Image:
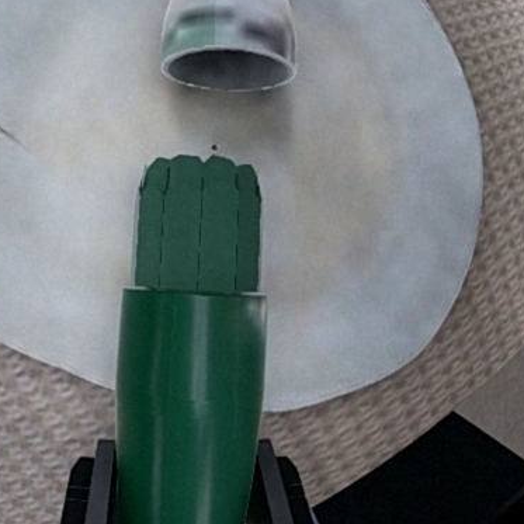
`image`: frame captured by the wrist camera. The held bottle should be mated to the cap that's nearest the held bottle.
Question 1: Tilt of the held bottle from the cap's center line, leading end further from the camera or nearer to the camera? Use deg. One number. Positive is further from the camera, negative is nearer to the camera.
+10
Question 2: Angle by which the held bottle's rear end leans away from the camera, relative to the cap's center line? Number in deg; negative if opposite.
-10
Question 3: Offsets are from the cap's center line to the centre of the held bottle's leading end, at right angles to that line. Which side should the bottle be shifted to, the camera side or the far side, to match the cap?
The far side, 6.9 mm.
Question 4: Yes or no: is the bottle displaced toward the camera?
Yes
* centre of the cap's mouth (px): [228, 72]
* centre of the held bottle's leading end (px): [201, 170]
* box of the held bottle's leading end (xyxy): [143, 152, 257, 183]
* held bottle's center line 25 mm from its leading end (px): [196, 265]
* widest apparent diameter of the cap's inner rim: 122 px
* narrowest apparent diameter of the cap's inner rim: 39 px
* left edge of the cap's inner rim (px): [167, 70]
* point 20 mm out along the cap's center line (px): [226, 139]
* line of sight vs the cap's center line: 70 deg
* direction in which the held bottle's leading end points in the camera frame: [0.05, -1.00, 0.00]
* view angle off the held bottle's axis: 75 deg
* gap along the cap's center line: 29.8 mm
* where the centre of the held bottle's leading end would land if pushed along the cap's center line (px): [205, 63]
